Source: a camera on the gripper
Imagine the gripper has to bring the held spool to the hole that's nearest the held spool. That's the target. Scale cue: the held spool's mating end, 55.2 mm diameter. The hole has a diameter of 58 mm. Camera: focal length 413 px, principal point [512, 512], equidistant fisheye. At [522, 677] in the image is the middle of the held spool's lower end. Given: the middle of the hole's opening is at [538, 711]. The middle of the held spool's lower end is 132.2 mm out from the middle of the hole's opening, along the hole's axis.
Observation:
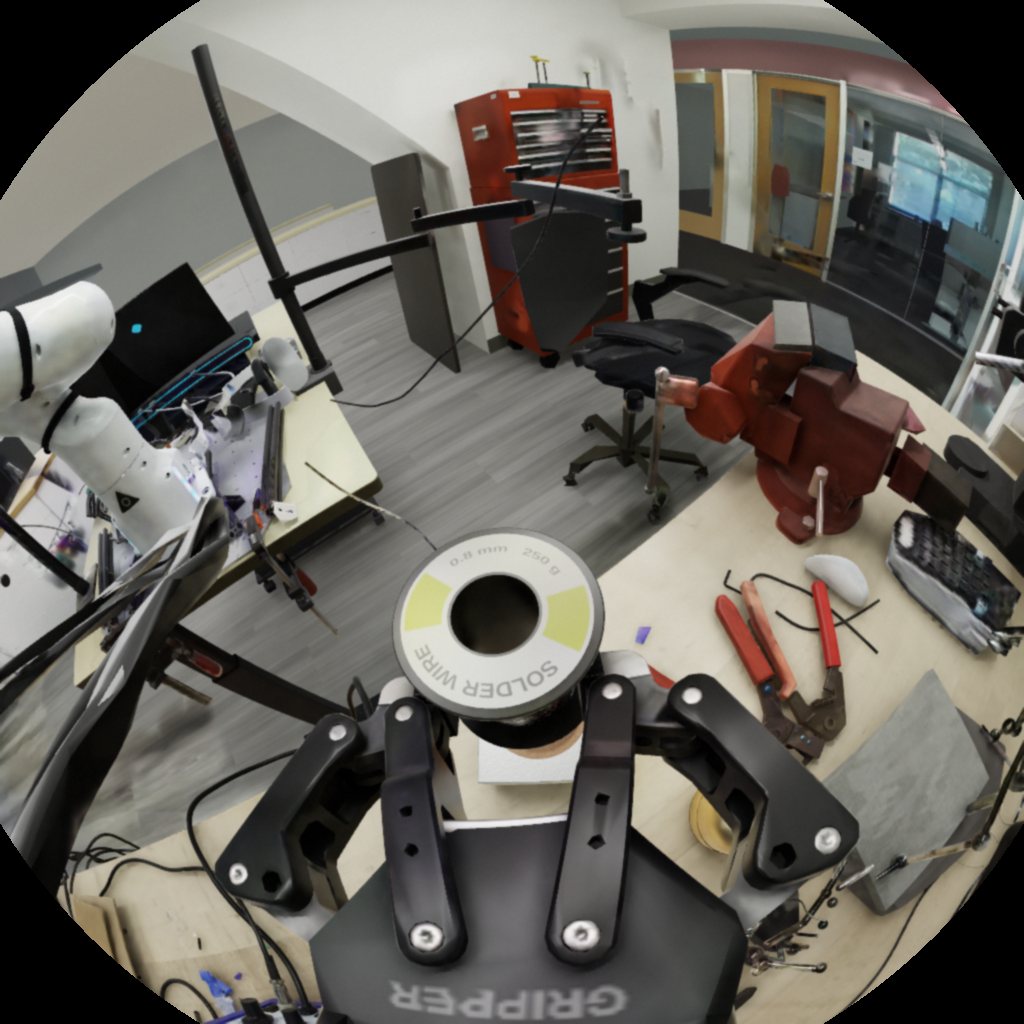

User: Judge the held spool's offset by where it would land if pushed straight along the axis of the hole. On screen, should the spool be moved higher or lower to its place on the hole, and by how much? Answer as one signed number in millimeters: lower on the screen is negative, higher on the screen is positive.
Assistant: +12.3 mm
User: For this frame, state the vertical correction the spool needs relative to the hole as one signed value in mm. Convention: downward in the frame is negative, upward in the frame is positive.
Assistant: +12.3 mm
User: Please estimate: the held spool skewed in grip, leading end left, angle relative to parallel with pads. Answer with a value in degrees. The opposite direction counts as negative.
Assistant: 1
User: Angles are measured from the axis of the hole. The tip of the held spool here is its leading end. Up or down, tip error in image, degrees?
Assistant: Down 2°
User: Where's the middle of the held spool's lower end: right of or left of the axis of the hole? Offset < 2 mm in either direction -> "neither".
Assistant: Right
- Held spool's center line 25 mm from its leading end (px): [513, 653]
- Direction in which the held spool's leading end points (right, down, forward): [0.14, 0.64, 0.76]
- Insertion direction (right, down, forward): [0.15, 0.62, 0.77]
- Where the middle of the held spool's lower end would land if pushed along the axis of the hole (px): [547, 728]
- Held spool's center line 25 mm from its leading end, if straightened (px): [512, 656]
